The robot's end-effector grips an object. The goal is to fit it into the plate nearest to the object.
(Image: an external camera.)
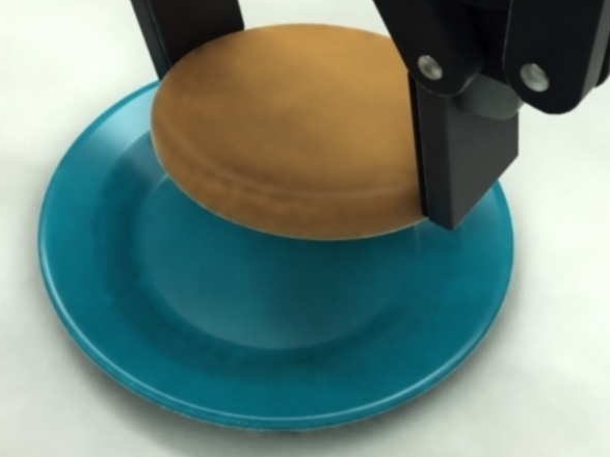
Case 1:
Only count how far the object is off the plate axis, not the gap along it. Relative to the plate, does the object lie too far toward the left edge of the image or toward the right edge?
It lies too far toward the right edge.
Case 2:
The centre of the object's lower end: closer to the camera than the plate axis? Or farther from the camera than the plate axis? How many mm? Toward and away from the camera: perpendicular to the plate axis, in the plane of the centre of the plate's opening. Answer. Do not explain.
5.9 mm farther
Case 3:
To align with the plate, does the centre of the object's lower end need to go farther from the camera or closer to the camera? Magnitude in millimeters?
5.9 mm closer
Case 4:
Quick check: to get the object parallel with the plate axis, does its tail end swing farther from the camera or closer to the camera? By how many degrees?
12 degrees closer
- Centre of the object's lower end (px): (315, 143)
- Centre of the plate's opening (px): (276, 218)
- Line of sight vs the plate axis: 40 degrees
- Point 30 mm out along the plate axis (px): (279, 116)
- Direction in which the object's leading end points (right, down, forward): [-0.05, 0.71, 0.70]
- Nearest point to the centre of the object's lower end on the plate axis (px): (277, 163)
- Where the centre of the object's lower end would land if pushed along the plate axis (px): (311, 198)
